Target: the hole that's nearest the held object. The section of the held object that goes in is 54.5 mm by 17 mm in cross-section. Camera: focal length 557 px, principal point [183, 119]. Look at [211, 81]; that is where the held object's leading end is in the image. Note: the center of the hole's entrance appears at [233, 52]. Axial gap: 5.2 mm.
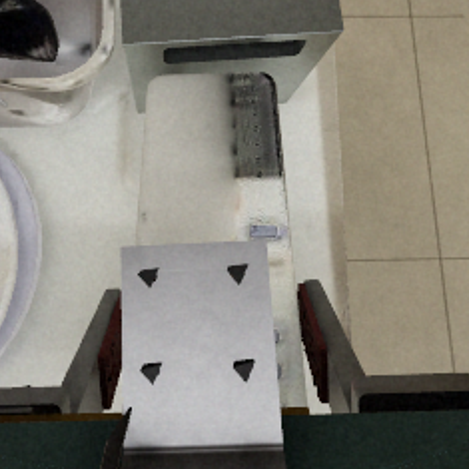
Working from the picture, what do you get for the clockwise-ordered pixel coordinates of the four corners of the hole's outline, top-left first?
[163, 48], [308, 39], [297, 55], [163, 64]
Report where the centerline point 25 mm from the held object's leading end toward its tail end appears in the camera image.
[211, 131]
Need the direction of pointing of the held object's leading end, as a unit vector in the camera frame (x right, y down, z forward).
[0.01, -0.85, 0.53]
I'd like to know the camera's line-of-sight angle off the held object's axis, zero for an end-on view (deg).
54
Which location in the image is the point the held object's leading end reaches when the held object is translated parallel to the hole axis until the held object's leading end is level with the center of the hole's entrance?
[210, 70]
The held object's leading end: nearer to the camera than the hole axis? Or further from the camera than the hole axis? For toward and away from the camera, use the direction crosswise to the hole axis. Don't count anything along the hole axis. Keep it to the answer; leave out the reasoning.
Further
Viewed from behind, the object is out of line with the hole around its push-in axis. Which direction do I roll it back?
Clockwise
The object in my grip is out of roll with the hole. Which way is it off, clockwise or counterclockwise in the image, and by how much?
Counterclockwise, by 6°.
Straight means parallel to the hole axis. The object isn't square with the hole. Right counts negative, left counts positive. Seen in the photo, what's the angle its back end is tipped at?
3°
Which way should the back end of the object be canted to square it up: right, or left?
It should be canted right.
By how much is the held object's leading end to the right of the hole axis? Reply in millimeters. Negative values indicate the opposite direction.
-10
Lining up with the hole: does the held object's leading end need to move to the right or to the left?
Right
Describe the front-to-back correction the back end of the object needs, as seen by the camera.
Leaning away from the camera
